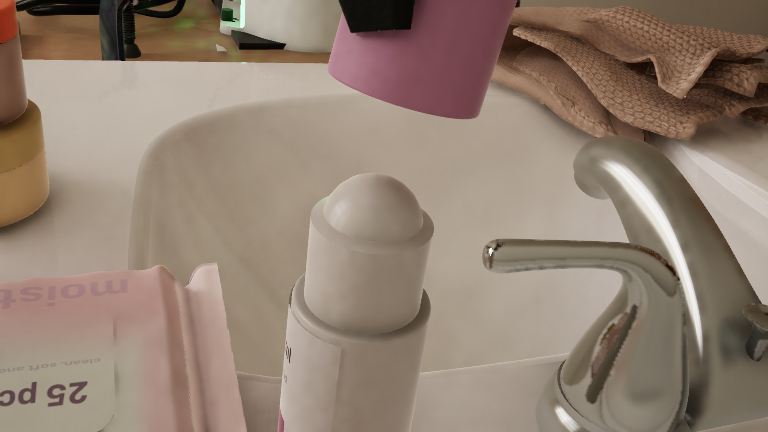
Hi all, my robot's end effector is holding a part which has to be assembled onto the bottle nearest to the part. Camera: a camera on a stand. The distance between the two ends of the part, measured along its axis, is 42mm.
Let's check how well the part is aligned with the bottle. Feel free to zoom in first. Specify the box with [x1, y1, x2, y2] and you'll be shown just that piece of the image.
[290, 0, 540, 250]
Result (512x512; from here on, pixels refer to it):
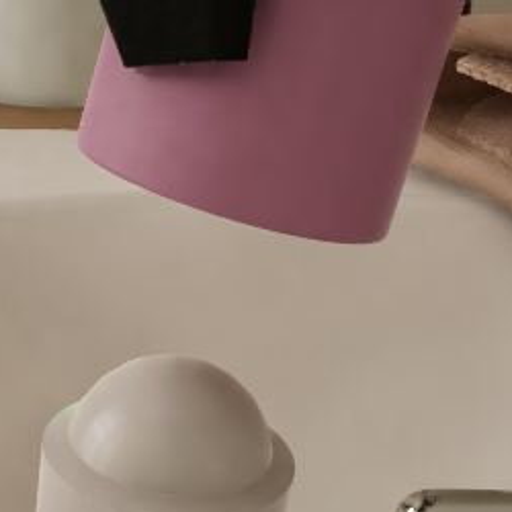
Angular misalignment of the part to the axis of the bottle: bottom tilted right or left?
Left
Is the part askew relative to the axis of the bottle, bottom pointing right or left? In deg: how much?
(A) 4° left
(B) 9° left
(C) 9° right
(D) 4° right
B
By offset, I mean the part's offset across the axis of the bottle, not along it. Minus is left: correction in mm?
-2.9 mm
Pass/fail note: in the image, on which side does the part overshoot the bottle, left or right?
Right
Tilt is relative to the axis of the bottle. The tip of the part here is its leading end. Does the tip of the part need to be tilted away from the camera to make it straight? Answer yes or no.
yes
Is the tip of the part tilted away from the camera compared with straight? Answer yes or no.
no
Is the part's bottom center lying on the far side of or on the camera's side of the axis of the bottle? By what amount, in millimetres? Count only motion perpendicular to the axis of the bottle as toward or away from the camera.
Far side, 7.4 mm
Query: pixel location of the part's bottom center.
[231, 187]
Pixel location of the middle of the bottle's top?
[181, 366]
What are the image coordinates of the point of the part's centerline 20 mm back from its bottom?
[285, 12]
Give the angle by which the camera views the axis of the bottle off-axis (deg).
63°
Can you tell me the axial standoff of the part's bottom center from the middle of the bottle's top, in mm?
19.8 mm
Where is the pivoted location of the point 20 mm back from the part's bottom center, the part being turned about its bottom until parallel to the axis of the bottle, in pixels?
[257, 10]
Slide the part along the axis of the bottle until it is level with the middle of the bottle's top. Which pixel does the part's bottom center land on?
[209, 343]
